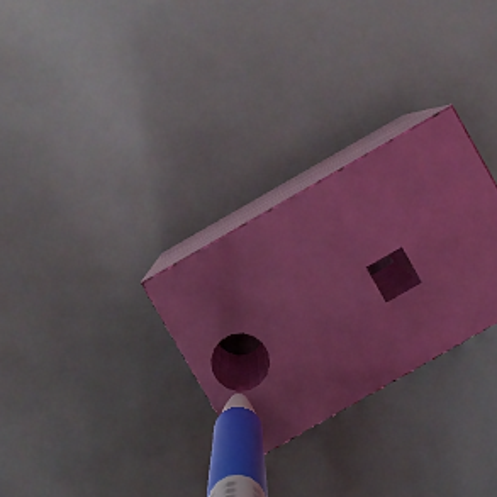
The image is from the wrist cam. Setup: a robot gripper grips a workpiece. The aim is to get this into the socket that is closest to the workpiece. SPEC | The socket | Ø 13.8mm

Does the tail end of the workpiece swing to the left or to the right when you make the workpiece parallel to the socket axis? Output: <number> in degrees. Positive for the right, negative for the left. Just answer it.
0
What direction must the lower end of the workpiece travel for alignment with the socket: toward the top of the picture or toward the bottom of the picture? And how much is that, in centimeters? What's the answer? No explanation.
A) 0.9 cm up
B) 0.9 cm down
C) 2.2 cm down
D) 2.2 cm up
A
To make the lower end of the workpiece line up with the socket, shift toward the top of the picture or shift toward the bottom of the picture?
up
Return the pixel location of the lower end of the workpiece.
[238, 402]
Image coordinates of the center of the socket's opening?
[240, 362]
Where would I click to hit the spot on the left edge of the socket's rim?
[210, 362]
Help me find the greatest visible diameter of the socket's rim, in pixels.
59
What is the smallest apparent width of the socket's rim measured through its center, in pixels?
57
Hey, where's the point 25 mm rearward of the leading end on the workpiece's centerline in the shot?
[238, 435]
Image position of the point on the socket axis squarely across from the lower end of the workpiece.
[240, 365]
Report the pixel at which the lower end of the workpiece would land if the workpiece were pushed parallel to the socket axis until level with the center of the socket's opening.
[238, 398]
